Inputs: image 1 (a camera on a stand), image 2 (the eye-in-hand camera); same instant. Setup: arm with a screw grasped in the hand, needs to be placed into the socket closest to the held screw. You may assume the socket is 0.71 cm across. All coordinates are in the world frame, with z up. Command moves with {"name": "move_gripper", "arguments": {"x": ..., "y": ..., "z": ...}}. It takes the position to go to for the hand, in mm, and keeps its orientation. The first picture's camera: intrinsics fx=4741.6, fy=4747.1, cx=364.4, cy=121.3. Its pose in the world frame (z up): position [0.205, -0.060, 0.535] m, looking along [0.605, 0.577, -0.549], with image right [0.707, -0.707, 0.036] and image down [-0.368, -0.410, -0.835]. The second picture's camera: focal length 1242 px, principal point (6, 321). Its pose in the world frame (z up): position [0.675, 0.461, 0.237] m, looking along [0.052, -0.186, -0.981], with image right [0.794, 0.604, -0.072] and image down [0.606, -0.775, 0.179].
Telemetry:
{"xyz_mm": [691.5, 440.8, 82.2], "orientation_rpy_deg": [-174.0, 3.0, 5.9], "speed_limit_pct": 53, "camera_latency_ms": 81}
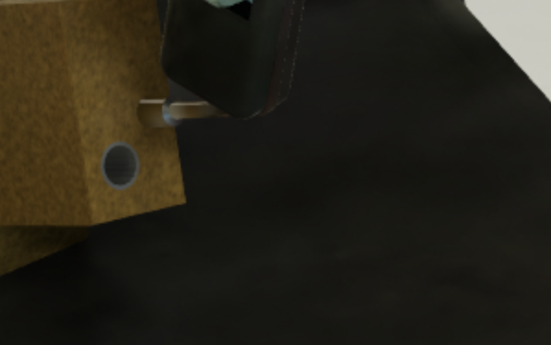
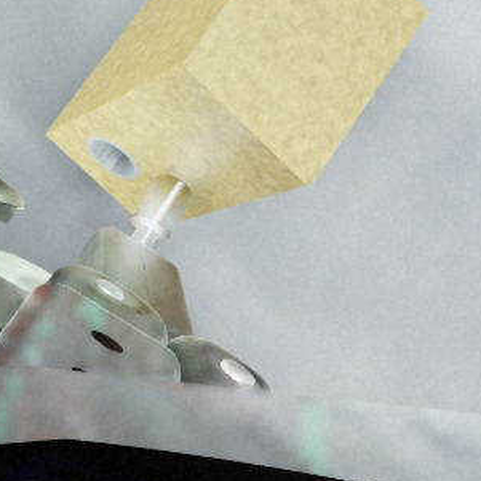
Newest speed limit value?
53%
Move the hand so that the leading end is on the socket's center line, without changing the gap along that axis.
{"name": "move_gripper", "arguments": {"x": 682.8, "y": 437.7, "z": 76.2}}
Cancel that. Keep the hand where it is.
{"name": "move_gripper", "arguments": {"x": 691.5, "y": 440.8, "z": 82.2}}
